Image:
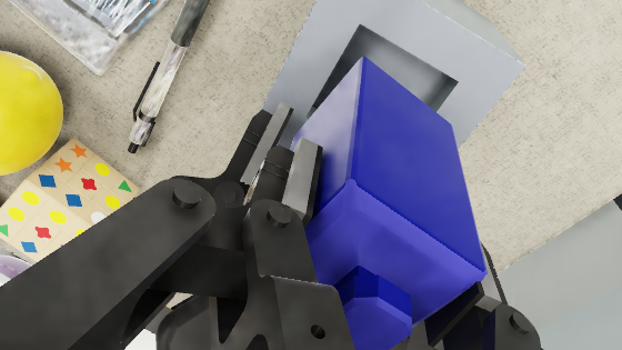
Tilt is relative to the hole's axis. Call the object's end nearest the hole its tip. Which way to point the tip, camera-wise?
Away from the camera.
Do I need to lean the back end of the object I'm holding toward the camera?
Yes.
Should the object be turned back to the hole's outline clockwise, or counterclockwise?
counterclockwise
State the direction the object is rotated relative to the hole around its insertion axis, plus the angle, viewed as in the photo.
clockwise, 9°
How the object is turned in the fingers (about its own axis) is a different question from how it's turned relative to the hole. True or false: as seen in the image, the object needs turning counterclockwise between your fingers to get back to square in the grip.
True
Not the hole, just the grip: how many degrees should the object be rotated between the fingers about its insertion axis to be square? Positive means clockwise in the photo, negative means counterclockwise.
-10°
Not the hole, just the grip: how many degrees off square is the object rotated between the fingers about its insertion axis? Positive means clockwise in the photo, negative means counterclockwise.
10°
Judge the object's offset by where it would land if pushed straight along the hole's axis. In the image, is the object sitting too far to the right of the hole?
No
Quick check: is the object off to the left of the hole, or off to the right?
It's off to the left.
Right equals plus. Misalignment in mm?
-4 mm
